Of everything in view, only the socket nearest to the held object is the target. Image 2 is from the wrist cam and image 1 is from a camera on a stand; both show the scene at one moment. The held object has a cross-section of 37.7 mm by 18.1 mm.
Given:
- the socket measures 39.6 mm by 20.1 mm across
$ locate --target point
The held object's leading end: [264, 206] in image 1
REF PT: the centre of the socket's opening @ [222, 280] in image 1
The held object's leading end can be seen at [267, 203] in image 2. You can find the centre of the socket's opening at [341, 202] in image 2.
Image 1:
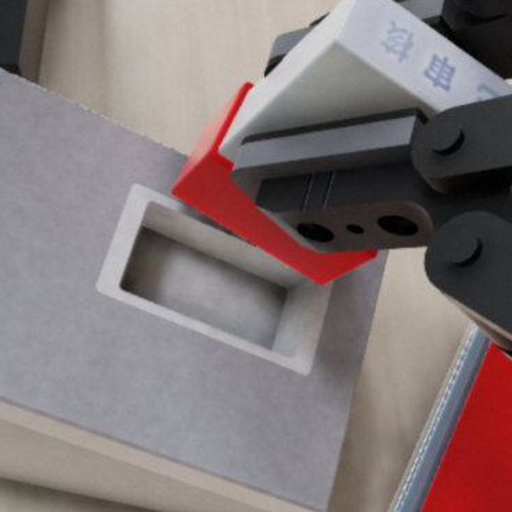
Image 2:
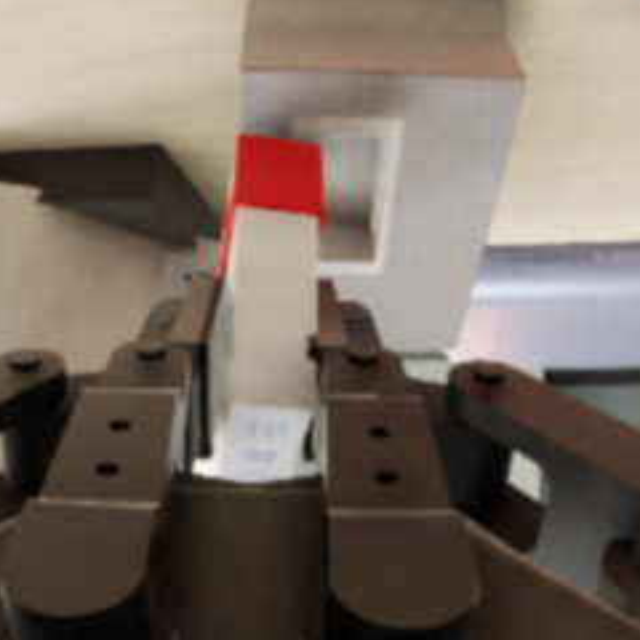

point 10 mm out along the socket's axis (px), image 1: [241, 268]
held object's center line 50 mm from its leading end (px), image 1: [387, 109]
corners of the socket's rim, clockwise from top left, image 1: [149, 199], [317, 273], [294, 360], [117, 288]
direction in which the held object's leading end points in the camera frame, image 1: [-0.43, 0.27, 0.86]
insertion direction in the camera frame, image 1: [-0.44, 0.26, 0.86]
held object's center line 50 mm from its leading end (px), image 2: [261, 386]
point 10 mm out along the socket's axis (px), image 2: [343, 231]
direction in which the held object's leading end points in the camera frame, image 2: [0.01, -0.68, 0.73]
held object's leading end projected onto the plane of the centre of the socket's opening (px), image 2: [267, 192]
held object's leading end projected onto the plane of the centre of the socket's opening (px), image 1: [256, 212]
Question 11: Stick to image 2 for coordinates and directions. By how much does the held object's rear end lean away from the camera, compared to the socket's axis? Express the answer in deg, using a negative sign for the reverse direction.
1
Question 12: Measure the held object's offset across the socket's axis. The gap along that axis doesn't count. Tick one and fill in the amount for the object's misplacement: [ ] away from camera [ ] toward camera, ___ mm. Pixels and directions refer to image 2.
Toward camera, 3.9 mm
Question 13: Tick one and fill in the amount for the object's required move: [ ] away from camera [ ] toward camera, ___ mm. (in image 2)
Away from camera, 3.9 mm
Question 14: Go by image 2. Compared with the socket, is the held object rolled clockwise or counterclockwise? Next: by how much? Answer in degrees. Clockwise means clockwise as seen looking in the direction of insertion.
clockwise, 9°
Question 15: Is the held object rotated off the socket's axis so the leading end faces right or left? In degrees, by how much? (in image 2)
0°
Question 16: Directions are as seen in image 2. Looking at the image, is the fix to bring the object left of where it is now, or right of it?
The fix is to bring it right.
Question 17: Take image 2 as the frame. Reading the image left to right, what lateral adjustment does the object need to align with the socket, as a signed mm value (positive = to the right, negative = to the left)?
+17.1 mm
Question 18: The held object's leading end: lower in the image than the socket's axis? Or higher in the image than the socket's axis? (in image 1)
higher
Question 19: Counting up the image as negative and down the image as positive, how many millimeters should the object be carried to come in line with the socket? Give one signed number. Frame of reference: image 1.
+15.9 mm
